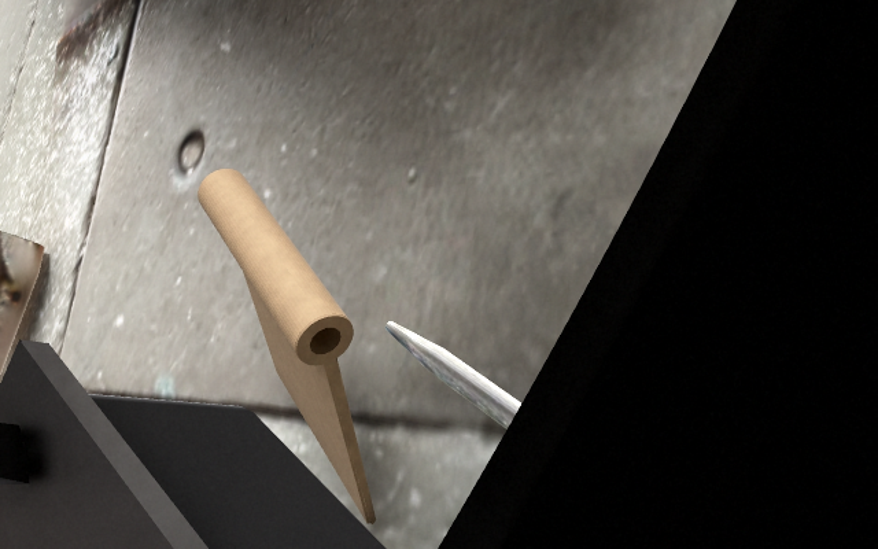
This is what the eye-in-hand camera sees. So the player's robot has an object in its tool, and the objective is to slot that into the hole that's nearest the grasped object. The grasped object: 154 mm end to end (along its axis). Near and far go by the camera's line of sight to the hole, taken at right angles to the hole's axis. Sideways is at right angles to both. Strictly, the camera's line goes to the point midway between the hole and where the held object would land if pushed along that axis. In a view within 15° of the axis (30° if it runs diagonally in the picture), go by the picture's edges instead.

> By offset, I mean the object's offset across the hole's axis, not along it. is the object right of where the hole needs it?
yes
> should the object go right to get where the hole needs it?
no
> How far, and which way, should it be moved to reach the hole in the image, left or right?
11.5 mm left
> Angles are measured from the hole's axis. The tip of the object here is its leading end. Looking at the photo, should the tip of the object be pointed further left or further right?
It should be pointed further right.
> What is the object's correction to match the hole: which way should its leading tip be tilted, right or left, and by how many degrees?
Right, 13 degrees
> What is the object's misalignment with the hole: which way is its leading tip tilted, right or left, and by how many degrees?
Left, 13 degrees
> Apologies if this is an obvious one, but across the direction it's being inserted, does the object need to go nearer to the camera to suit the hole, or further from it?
nearer
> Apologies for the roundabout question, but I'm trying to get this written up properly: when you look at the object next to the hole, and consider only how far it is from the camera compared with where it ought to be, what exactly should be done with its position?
Move it closer to the camera
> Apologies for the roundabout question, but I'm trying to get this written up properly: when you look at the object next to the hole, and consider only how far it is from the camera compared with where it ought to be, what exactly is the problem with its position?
It's too far from the camera
